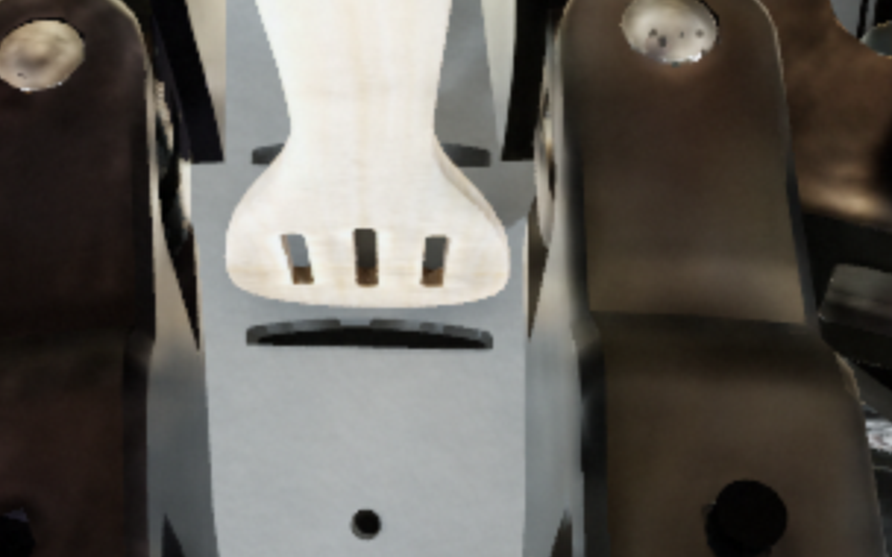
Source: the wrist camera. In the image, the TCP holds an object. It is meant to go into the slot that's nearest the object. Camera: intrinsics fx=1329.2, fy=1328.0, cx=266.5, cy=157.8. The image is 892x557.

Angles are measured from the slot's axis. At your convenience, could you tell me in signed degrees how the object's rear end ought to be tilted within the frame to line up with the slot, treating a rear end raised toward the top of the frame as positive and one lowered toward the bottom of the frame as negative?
-4°
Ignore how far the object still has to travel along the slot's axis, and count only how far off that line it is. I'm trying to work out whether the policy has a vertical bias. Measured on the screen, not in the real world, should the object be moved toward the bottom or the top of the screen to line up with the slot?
Bottom
